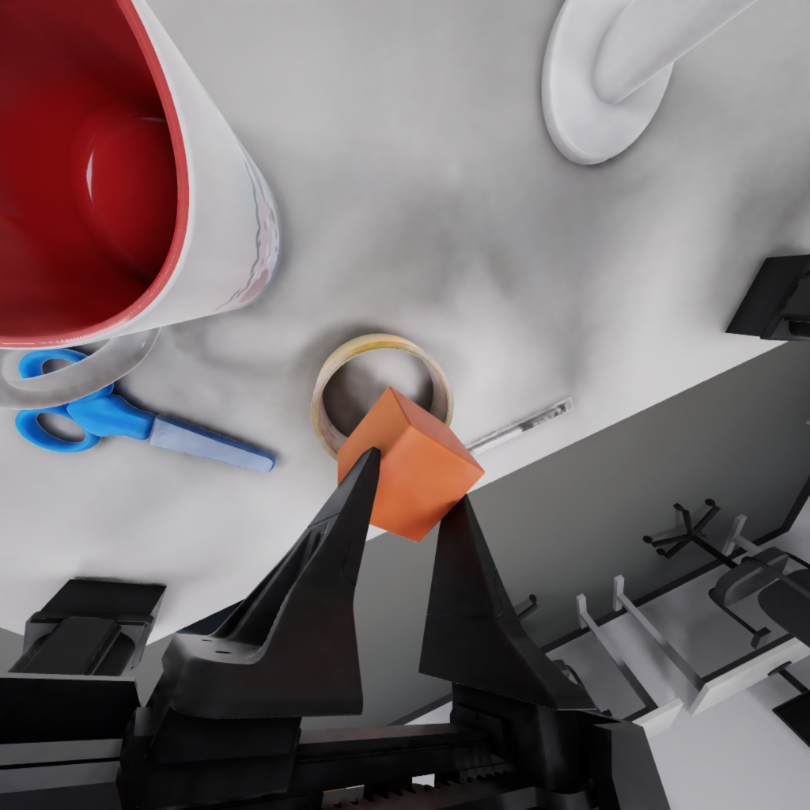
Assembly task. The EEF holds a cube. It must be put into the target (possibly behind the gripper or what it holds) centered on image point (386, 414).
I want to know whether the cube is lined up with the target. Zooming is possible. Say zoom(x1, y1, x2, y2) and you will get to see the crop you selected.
zoom(290, 320, 530, 560)
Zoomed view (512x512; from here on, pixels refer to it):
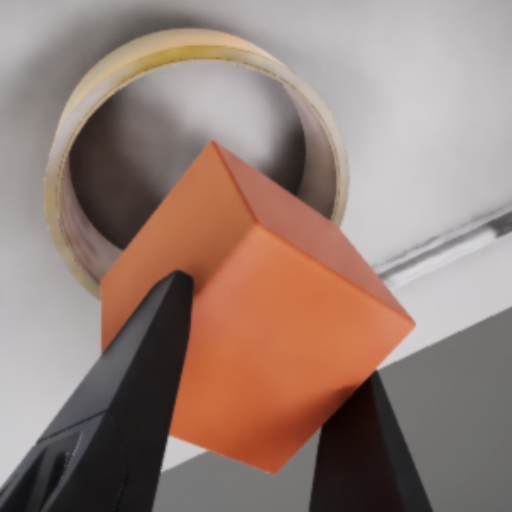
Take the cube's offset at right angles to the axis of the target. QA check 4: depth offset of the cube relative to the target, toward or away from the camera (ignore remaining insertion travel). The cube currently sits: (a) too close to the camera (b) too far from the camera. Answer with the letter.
b
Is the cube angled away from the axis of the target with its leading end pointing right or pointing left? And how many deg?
1 degree left
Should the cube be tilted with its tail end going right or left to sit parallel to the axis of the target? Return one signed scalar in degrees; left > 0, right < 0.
1
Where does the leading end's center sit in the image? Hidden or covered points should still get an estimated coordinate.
(223, 252)
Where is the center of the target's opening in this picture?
(206, 201)
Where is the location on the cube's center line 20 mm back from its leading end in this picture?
(238, 292)
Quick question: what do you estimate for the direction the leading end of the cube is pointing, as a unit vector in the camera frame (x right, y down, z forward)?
[-0.24, -0.40, 0.88]
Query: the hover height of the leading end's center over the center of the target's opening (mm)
3.1
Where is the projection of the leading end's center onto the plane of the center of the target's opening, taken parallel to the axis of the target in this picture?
(221, 246)
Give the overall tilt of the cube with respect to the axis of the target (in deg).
1
